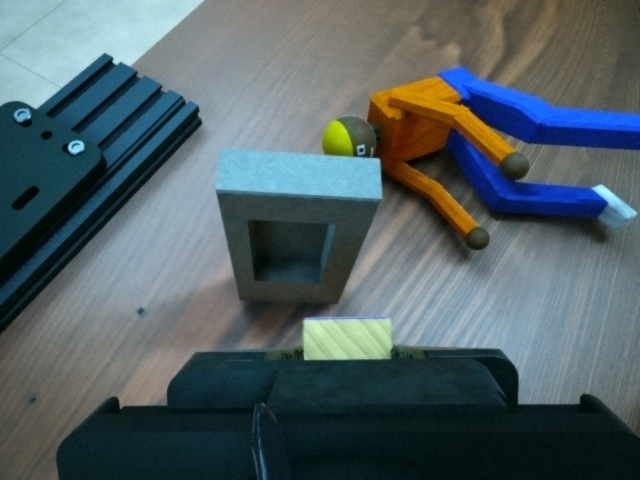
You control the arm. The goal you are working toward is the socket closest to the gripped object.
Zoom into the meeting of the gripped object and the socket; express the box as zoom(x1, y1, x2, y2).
zoom(220, 70, 570, 420)
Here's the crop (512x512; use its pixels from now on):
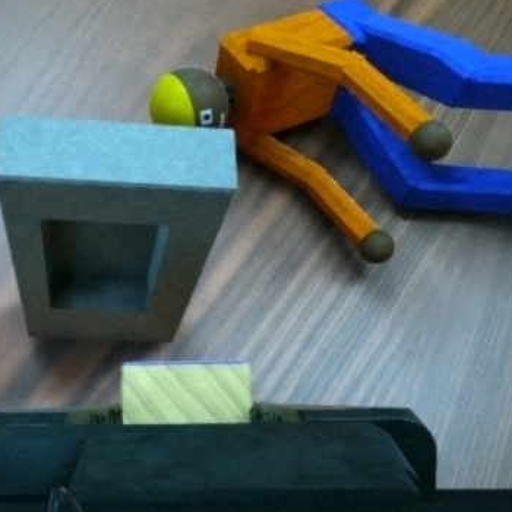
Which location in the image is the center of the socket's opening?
[101, 272]
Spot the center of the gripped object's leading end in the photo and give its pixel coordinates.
[188, 390]
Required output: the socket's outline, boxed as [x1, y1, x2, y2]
[40, 218, 170, 312]
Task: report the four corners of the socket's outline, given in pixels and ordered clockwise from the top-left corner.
[40, 218], [170, 225], [146, 312], [50, 308]
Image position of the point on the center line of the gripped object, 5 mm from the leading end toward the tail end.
[188, 407]
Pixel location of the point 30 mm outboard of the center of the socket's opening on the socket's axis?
[97, 372]
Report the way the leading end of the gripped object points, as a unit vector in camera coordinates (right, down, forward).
[0.00, -0.91, 0.42]
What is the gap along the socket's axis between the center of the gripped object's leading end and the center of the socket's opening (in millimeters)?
33
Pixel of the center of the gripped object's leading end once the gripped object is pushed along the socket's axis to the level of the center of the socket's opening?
[186, 284]
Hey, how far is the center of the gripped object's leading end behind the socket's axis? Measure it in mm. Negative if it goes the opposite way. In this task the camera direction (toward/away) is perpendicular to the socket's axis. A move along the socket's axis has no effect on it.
8
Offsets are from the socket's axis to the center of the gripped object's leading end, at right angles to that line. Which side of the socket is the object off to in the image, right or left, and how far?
Right, 26 mm
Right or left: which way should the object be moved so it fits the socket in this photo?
left
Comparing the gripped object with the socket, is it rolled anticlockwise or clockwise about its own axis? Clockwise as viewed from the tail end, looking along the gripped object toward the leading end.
anticlockwise
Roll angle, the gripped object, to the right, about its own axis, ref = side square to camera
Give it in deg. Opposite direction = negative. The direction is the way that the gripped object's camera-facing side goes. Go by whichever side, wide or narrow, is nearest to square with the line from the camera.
-1
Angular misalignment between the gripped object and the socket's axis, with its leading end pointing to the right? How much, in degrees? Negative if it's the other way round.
0
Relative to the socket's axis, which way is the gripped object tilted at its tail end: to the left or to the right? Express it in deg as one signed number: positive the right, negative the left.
0
